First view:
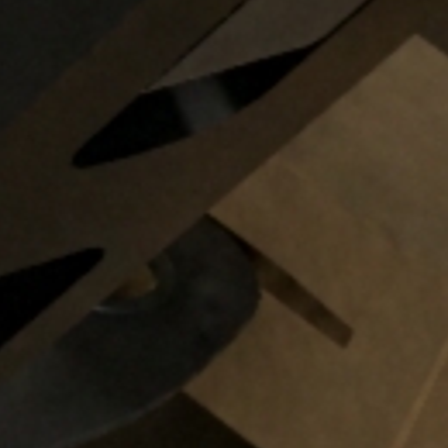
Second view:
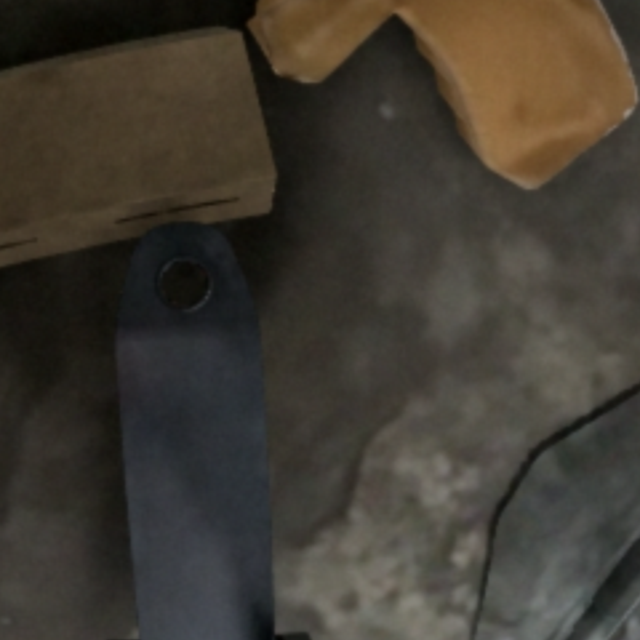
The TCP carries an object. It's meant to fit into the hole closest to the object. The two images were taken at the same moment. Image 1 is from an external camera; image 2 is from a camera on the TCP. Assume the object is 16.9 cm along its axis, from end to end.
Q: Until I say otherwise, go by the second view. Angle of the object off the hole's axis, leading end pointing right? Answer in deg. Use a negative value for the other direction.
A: 7
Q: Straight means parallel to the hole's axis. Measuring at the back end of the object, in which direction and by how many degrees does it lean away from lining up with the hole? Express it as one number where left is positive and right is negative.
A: +7°
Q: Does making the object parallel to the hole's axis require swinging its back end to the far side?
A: No
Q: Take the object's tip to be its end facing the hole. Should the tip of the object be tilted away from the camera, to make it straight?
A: Yes
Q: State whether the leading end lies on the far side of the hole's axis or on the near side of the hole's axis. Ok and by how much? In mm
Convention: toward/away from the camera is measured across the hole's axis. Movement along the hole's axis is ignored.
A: Near side, 2.0 mm
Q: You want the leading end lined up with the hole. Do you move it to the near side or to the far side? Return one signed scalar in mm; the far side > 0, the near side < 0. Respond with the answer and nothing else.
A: 2.0
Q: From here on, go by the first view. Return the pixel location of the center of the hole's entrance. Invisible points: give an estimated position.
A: (226,243)
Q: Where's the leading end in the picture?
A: (213,227)
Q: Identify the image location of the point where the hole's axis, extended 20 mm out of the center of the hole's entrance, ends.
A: (54,295)
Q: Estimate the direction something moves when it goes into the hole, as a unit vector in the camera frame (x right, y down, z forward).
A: [0.49, -0.14, 0.86]
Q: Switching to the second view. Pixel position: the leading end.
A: (179,221)
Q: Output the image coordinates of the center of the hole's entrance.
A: (176,209)
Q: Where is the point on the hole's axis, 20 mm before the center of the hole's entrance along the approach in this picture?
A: (197,314)
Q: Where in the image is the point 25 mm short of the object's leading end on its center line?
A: (189,361)
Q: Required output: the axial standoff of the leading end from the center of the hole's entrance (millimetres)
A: 3.1 mm
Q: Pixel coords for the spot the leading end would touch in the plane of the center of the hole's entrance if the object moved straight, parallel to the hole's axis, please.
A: (176,205)
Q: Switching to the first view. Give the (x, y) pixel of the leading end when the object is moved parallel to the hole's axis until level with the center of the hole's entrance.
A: (238,220)
